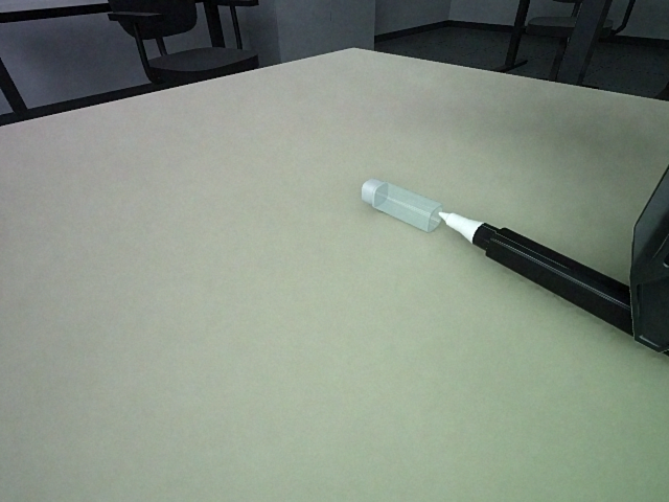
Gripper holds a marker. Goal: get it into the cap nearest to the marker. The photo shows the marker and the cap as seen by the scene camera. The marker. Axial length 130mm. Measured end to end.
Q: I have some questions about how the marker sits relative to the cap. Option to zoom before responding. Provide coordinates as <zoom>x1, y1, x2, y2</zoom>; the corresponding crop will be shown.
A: <zoom>430, 160, 560, 290</zoom>
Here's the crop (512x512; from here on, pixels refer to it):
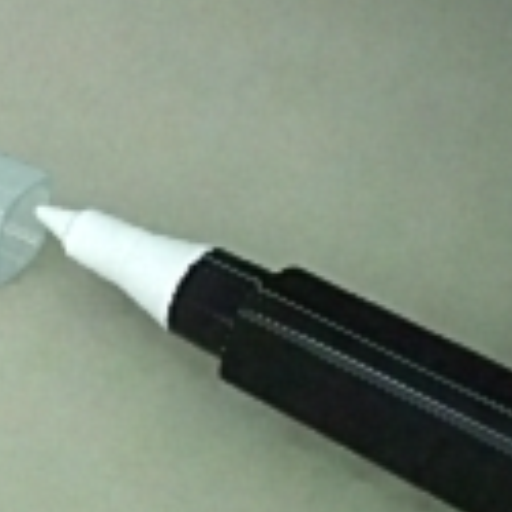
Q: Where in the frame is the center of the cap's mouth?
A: x=24, y=230
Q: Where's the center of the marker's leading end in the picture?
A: x=35, y=208
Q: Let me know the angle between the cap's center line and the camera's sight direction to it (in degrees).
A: 68°
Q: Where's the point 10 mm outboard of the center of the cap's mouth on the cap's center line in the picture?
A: x=118, y=270
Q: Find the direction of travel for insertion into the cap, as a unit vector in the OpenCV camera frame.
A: [-0.72, -0.42, 0.55]
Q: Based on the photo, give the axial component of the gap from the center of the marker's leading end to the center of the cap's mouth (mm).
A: 1.4 mm
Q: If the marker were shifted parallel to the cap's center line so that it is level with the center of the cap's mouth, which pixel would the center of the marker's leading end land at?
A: x=22, y=203
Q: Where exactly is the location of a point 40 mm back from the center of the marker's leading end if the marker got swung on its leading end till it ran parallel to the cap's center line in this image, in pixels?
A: x=480, y=395
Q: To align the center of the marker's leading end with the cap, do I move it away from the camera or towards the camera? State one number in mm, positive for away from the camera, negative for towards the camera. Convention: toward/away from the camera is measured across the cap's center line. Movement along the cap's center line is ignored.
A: 3.2
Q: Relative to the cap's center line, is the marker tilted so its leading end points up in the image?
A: Yes
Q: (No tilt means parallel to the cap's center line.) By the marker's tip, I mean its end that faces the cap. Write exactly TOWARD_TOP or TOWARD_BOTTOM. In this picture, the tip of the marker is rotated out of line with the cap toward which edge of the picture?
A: TOWARD_TOP
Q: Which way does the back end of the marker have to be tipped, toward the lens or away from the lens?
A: Away from the lens
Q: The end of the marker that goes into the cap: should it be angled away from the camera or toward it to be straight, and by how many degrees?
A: Toward the camera, 7°
